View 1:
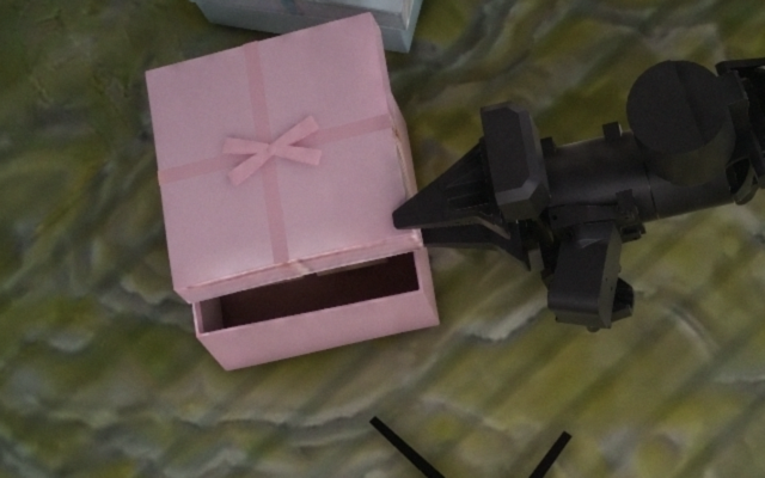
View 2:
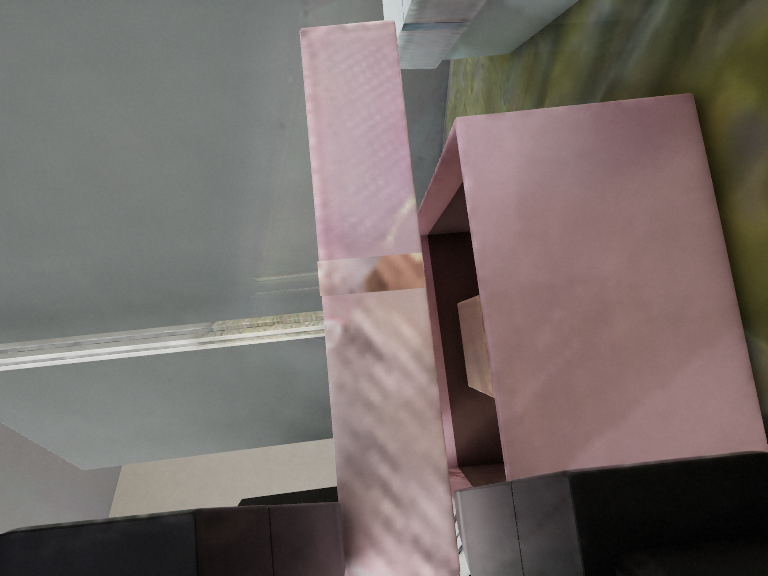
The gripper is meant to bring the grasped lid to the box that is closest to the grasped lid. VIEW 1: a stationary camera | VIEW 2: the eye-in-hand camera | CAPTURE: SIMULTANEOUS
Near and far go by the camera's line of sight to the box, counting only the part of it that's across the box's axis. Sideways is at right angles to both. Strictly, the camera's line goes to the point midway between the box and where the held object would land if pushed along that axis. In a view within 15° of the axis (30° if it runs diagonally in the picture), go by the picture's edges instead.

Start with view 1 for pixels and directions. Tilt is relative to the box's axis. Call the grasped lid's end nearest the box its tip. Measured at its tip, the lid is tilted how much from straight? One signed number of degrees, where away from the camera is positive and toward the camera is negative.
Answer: -2°
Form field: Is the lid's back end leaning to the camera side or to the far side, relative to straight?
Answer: The back end leans 2° to the far side.
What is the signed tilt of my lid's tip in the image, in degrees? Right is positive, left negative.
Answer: 3°
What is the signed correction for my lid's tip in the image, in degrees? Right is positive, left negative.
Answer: -3°
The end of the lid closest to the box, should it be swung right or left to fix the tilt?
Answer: It should be swung left.
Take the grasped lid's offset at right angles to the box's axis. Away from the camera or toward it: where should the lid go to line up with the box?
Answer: Toward it
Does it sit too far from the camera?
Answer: Yes.
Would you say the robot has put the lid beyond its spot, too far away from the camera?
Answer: Yes
